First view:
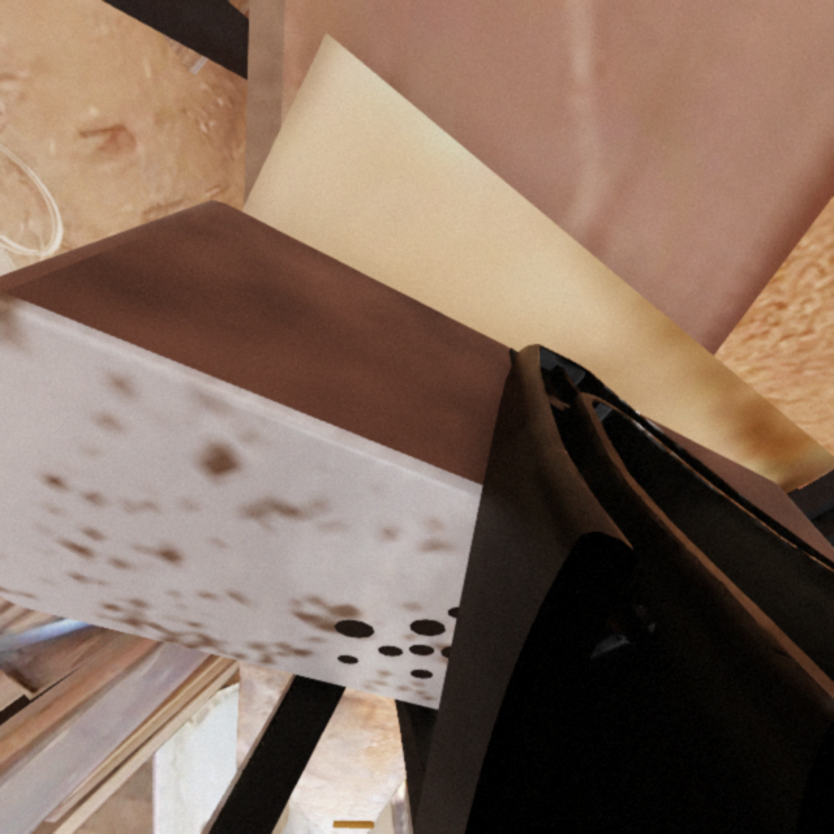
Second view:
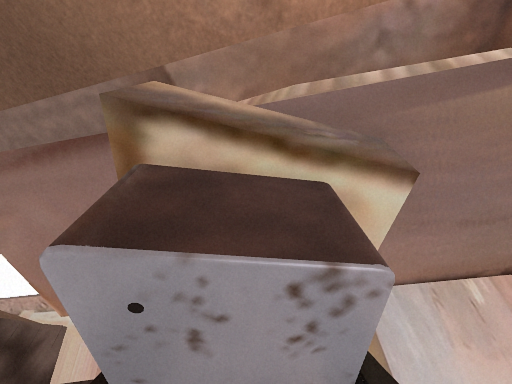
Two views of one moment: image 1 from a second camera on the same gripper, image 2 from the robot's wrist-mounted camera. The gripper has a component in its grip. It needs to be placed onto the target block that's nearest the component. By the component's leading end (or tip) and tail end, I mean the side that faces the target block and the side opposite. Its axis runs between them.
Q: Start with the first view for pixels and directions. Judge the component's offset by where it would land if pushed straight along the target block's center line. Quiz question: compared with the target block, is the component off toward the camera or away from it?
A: Toward it

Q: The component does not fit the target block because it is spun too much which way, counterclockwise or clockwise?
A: counterclockwise

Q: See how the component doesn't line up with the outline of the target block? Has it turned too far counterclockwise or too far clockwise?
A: counterclockwise

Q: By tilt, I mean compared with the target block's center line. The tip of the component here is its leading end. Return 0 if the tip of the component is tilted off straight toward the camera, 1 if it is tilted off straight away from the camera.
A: 0

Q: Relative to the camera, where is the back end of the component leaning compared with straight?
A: Away from the camera

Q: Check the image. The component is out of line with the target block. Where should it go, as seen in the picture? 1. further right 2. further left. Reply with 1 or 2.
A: 1
